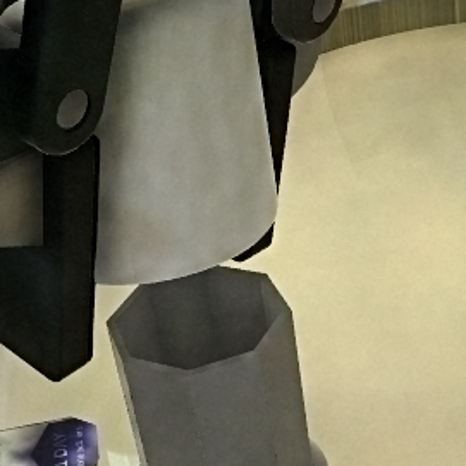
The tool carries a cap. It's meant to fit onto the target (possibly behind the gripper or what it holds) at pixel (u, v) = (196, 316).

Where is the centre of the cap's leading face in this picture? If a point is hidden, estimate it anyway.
[161, 234]

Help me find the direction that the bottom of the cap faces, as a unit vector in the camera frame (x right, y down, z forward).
[0.19, 0.89, 0.41]

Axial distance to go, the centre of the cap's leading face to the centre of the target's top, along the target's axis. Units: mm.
20 mm

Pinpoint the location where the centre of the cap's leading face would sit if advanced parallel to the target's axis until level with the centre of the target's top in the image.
[182, 339]

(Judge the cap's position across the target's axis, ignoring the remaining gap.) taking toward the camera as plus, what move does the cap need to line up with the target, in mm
-5 mm

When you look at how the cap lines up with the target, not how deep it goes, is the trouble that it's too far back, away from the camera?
No

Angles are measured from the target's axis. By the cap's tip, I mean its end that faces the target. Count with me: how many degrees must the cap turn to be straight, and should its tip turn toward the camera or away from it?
8 degrees, away from the camera.
